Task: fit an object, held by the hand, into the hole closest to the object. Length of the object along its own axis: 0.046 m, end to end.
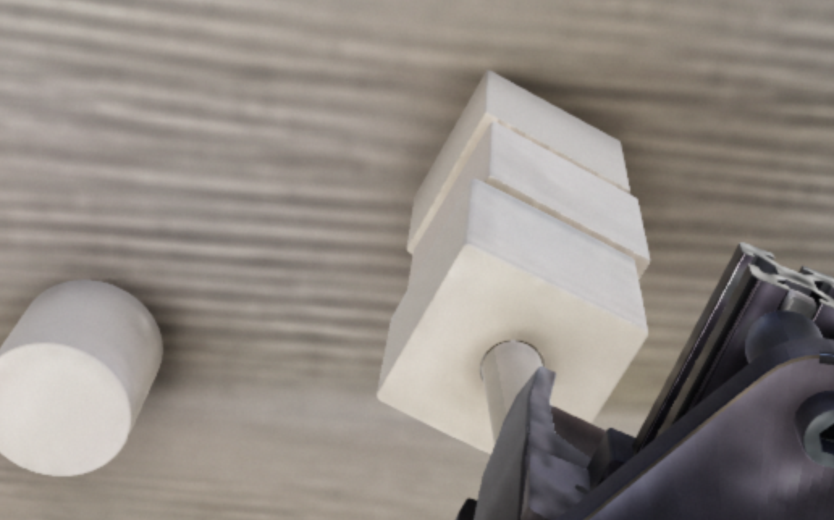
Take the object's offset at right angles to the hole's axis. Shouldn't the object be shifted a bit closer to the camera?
No
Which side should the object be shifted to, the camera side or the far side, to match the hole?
The far side, 2.5 mm.
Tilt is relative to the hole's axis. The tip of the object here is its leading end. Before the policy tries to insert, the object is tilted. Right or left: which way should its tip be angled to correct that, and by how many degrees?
Right, 5 degrees
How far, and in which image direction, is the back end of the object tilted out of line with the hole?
5° to the right
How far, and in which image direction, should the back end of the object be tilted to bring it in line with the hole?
5° to the left
